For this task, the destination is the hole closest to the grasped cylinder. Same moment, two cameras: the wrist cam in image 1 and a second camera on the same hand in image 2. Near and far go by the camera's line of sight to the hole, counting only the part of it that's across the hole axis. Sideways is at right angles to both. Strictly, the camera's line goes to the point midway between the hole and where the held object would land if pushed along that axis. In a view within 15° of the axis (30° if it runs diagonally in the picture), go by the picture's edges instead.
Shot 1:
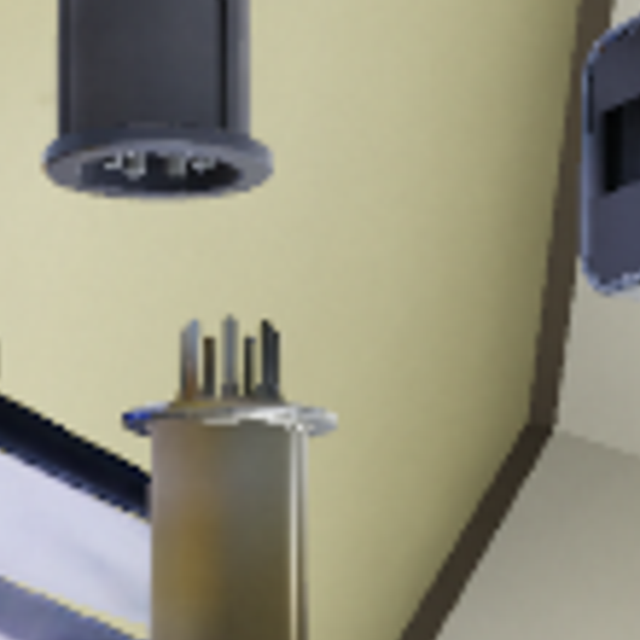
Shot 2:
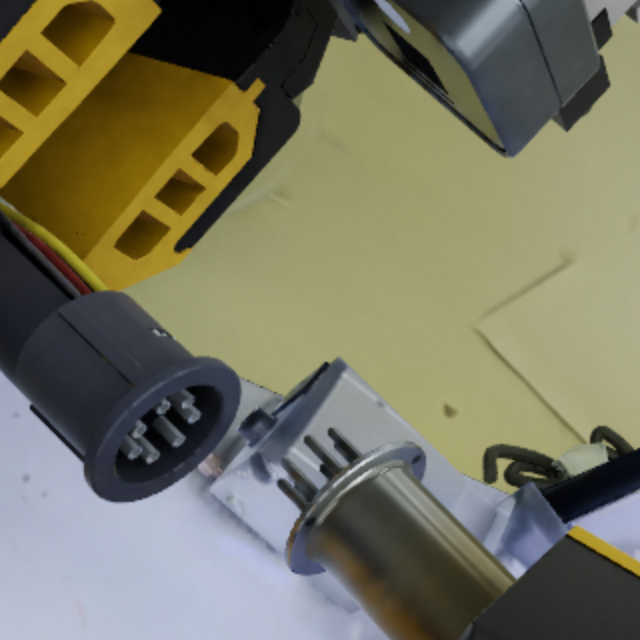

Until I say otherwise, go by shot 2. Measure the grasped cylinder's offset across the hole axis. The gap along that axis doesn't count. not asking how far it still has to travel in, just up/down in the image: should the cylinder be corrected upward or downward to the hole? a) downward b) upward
a
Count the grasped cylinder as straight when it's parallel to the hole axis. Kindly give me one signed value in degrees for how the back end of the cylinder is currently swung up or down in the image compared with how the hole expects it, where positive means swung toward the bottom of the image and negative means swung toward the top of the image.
+2.7°
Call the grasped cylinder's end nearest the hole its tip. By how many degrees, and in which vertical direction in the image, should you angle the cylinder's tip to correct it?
2.7° down
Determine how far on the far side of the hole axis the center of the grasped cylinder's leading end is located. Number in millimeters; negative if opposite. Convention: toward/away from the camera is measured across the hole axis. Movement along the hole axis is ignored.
3.2
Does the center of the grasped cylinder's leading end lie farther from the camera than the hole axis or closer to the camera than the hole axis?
Farther
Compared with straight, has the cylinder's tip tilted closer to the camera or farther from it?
Farther from the camera.
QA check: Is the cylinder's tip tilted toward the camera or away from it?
The tip is tilted 3.4° away from the camera.
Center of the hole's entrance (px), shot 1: (158, 174)
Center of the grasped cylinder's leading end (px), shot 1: (229, 326)
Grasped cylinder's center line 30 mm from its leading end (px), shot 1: (228, 548)
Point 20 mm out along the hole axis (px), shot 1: (157, 326)
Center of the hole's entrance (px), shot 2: (170, 435)
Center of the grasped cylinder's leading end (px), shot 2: (307, 456)
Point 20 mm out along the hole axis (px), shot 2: (250, 513)
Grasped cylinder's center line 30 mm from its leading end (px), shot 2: (424, 579)
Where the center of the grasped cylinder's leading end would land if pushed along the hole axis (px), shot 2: (234, 388)
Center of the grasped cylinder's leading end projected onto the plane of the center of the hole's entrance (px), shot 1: (229, 192)
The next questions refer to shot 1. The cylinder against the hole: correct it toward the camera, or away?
toward the camera
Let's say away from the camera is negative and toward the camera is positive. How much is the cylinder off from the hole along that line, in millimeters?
-9.6 mm
